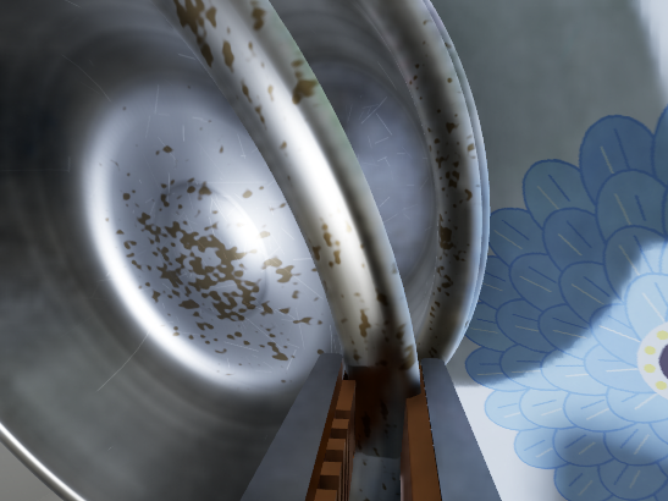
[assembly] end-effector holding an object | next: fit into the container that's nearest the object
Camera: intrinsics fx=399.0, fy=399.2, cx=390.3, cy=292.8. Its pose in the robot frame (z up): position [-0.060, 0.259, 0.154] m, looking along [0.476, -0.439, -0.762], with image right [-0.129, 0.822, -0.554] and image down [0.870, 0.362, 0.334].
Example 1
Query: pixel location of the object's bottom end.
(210, 254)
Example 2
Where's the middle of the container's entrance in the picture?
(245, 211)
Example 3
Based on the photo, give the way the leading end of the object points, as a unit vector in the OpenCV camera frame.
[0.39, -0.40, 0.83]
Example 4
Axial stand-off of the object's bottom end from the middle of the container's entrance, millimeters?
20 mm
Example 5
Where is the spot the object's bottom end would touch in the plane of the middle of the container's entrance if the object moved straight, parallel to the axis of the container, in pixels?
(257, 240)
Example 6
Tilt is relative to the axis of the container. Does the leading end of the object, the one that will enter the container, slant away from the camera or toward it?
away
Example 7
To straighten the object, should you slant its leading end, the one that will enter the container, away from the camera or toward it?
toward
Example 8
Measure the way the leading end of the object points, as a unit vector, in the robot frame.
[-0.01, -0.19, -0.98]
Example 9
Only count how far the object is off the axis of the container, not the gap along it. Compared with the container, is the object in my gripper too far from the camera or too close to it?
It's too close to the camera.
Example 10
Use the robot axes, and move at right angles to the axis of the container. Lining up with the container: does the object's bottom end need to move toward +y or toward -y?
-y
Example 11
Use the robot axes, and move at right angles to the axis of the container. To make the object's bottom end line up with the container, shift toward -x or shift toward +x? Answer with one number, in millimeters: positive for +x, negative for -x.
-10
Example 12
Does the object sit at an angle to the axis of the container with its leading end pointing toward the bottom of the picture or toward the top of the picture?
up
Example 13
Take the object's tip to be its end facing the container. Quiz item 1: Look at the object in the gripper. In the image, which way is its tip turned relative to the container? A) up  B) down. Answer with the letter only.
A
